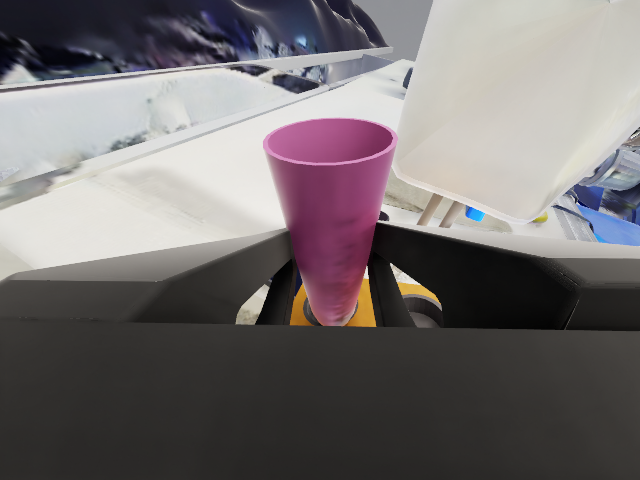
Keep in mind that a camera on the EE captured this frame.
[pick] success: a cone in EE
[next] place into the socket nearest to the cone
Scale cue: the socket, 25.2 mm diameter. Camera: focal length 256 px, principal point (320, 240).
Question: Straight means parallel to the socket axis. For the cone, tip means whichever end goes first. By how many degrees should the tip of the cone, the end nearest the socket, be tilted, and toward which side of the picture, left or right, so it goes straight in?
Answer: 7° to the right

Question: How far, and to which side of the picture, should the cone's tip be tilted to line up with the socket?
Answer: 7° to the right

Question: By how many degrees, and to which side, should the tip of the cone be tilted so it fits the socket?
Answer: 7° to the right

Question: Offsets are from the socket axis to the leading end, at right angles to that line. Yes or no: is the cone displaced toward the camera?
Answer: Yes

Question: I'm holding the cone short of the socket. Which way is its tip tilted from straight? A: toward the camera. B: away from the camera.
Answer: B
